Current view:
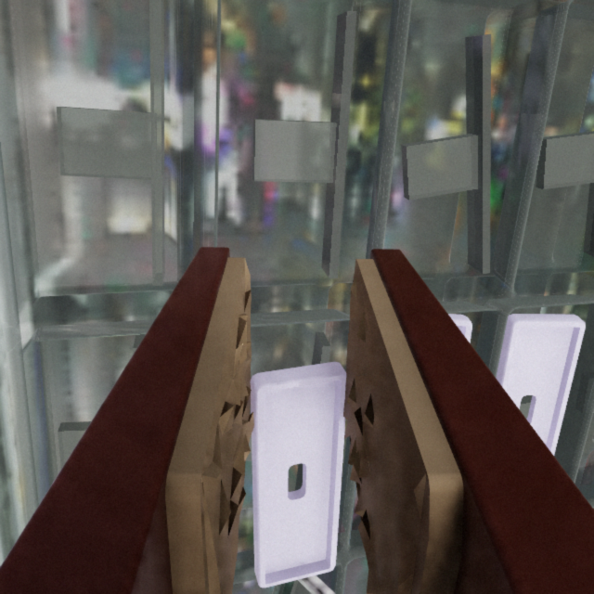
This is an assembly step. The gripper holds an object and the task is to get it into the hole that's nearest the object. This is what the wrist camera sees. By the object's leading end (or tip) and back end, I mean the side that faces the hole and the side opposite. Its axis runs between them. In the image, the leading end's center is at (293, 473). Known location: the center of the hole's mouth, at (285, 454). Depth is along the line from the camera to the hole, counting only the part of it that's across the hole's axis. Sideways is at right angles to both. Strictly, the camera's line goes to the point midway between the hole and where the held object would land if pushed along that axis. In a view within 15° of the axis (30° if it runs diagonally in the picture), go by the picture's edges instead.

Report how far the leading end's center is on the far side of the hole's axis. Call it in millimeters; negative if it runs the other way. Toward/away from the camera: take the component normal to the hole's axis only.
0.2
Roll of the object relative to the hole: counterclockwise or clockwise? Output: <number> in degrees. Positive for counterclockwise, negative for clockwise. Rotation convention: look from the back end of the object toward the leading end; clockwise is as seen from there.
4
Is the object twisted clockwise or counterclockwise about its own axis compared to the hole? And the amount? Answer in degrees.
Counterclockwise, 4°
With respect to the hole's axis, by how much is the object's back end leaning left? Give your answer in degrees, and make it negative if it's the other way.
4
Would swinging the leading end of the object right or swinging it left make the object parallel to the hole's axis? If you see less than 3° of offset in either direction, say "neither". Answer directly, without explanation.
Left
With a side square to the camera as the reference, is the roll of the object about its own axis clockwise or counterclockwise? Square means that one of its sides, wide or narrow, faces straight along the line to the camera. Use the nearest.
Clockwise
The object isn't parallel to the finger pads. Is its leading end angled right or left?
Left
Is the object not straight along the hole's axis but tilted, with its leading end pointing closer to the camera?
Yes
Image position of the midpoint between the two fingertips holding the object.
(298, 339)
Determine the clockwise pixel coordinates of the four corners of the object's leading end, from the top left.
(249, 372), (340, 358), (329, 554), (253, 572)
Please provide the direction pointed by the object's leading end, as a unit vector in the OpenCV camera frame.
[-0.28, -0.43, 0.86]
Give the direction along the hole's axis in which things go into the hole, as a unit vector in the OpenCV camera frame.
[-0.31, -0.33, 0.89]
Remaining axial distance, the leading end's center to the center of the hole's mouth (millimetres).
4.3 mm
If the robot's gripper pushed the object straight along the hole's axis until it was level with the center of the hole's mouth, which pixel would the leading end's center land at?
(284, 456)
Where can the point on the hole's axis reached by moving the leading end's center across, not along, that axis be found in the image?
(294, 472)
